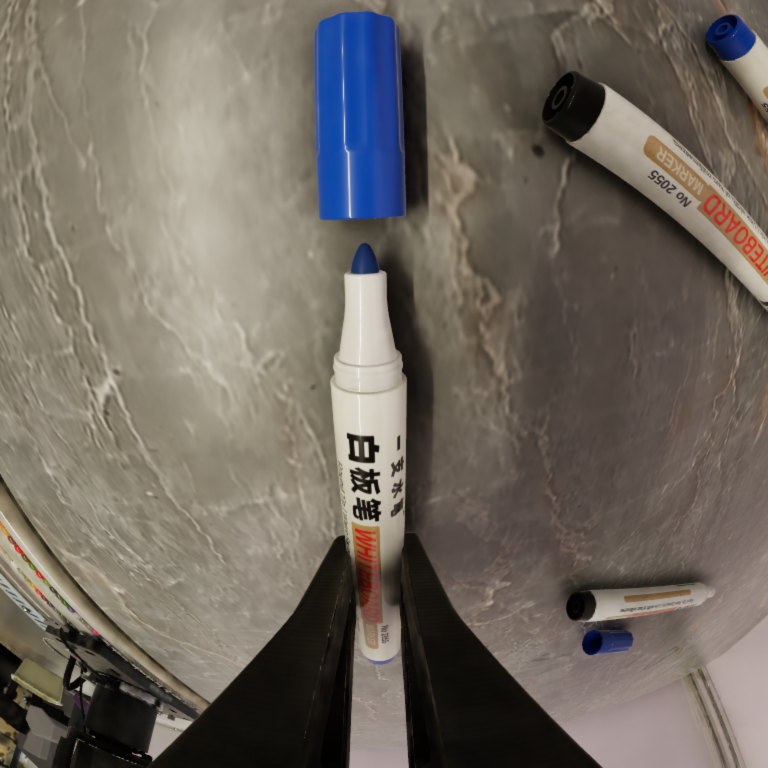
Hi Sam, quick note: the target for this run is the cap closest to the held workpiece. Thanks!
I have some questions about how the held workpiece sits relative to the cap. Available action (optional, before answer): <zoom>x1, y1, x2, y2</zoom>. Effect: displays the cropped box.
<zoom>240, 200, 470, 430</zoom>
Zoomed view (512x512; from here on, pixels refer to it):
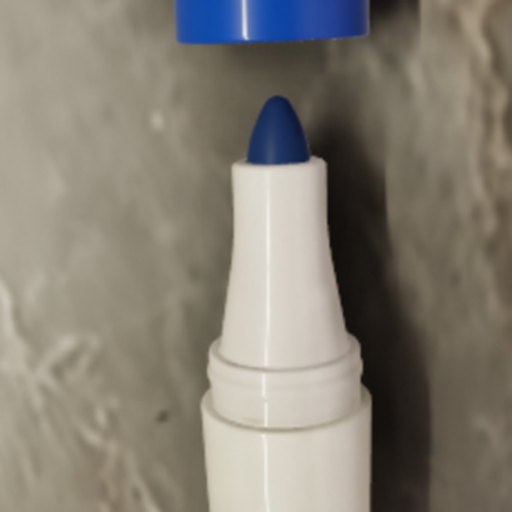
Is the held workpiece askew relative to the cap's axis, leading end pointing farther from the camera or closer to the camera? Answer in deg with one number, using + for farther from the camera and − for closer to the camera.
+3.6
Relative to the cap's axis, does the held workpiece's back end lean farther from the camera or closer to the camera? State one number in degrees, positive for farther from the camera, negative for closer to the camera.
-3.6
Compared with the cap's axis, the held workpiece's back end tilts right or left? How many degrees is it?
Left, 0.8°
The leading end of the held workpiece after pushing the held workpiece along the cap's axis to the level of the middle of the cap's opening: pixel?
(275, 37)
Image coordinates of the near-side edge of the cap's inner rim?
(272, 41)
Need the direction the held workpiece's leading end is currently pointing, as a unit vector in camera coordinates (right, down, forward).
[-0.01, -0.91, -0.41]
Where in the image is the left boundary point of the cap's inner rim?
(188, 41)
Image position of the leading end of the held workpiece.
(277, 95)
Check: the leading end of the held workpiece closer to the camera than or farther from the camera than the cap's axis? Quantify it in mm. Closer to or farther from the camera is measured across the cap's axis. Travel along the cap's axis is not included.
Unclear from this view: probably between 12.0 mm closer and 4.0 mm farther. I'd look again from closer, or from another side.
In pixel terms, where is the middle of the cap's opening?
(272, 37)
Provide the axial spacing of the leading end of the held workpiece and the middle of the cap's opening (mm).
4.3 mm
